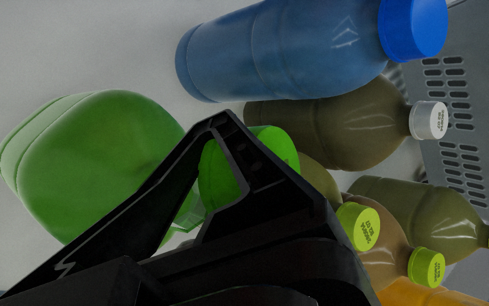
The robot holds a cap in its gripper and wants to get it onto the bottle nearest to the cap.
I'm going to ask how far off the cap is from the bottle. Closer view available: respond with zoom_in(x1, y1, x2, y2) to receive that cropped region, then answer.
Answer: zoom_in(70, 30, 340, 300)
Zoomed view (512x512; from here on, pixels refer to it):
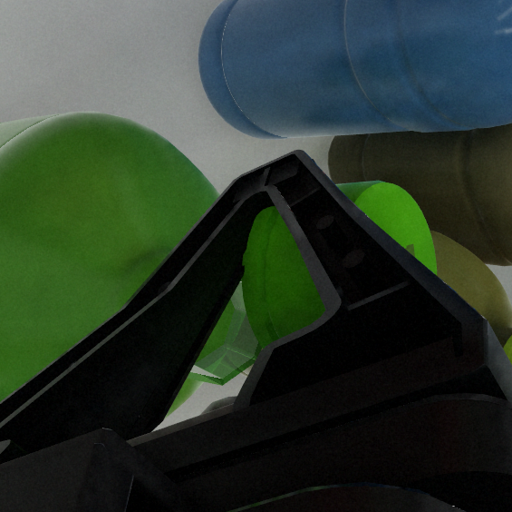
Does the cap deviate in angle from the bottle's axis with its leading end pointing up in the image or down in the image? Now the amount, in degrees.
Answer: 12° down
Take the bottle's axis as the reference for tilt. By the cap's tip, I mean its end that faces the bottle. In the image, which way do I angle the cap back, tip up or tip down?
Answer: Tip up
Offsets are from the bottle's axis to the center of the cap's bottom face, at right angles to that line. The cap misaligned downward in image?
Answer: No
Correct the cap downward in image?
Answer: Yes
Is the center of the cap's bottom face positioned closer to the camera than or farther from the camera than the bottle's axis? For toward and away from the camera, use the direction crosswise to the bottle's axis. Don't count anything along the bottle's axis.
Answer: closer
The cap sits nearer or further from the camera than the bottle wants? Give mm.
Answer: Nearer, 6.5 mm.
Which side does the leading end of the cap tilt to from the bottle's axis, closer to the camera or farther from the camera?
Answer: closer
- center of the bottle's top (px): (219,326)
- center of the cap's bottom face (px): (306,277)
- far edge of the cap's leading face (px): (358,300)
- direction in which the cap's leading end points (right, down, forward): [-0.80, 0.06, 0.60]
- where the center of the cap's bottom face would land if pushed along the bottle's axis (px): (213,257)
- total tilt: 18°
